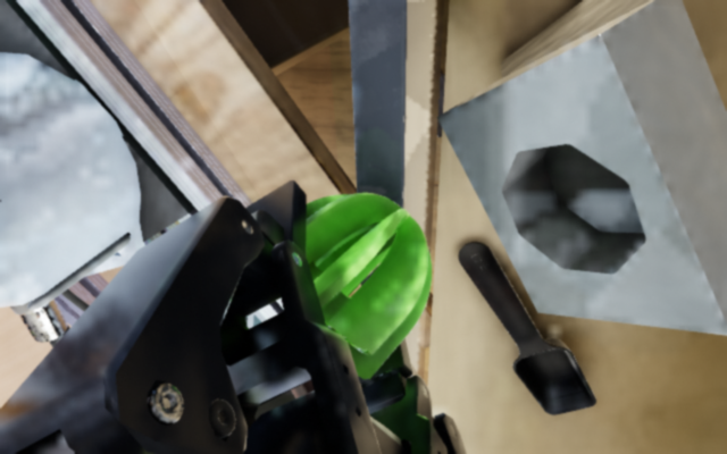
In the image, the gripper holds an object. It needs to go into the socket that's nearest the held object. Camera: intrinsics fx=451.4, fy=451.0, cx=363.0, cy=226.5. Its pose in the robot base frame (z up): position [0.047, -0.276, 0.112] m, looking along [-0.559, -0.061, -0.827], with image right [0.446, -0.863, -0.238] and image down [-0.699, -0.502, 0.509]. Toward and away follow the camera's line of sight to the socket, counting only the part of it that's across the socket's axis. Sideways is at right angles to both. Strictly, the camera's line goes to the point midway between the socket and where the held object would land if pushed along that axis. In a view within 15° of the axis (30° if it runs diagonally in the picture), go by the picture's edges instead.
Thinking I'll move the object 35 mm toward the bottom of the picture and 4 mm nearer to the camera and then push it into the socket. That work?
No. Swing the object's tail end 7.1° toward the top of the picture and 12.7° nearer to the camera, pivoting on its leading end. Then make that move, and slide it straight in.
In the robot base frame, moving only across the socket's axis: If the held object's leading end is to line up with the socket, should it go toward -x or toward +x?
-x
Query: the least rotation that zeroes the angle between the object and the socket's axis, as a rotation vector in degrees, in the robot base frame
[-4, 11, -8]
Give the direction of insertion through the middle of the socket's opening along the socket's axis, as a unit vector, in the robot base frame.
[0.46, -0.42, -0.78]
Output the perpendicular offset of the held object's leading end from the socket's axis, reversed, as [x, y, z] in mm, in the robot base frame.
[-3.0, -31.6, 15.2]
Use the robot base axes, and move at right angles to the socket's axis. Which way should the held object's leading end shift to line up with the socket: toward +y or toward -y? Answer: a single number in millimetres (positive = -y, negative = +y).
32
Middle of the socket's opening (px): (565, 212)
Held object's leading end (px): (407, 216)
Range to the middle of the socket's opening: 19.5 cm
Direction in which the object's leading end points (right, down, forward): [0.71, -0.67, 0.22]
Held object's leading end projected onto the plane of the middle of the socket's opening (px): (501, 151)
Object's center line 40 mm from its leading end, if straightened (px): (321, 277)
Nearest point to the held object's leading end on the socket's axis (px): (475, 290)
